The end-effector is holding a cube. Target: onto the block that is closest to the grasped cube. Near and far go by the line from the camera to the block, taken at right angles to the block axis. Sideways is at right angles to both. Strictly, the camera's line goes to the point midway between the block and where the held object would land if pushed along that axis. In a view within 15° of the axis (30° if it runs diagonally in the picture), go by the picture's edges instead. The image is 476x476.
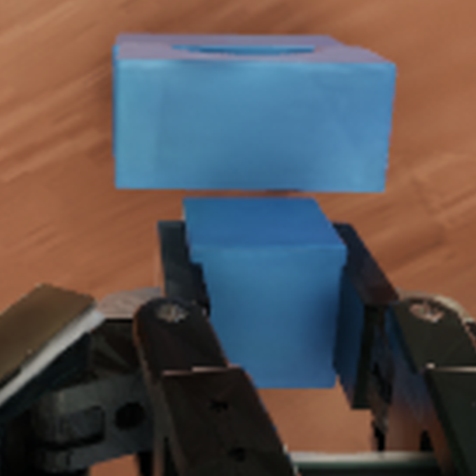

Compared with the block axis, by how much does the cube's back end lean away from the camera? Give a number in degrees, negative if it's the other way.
2.2
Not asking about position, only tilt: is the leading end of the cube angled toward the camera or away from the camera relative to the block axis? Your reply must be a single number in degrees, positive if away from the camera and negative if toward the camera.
-2.2
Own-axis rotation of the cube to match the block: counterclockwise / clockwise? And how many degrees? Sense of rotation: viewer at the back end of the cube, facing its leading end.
0.6 deg clockwise
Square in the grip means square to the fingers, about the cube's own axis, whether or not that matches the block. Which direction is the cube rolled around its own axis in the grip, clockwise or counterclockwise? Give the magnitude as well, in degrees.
0.8 deg counterclockwise
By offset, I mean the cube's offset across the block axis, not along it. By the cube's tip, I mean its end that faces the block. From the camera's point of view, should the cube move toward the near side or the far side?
Toward the near side.
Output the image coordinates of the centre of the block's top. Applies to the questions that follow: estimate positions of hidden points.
(252,127)
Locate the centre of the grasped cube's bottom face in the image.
(245,259)
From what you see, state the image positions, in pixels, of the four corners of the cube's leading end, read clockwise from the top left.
(181,196), (314,196), (305,319), (179,320)
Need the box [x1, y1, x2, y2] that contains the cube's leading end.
[179, 196, 314, 320]
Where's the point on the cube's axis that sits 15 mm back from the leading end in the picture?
(255,289)
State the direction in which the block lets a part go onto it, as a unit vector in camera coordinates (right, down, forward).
[0.01, -0.28, 0.96]
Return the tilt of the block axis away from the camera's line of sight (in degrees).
14.4
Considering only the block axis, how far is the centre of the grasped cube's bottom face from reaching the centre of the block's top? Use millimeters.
Unclear from nearly end-on: roughly 1 to 20 mm. A side view would help.
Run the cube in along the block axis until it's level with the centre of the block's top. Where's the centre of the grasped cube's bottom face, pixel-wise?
(243,252)
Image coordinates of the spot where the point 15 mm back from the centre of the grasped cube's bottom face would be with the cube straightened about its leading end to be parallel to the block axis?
(253,287)
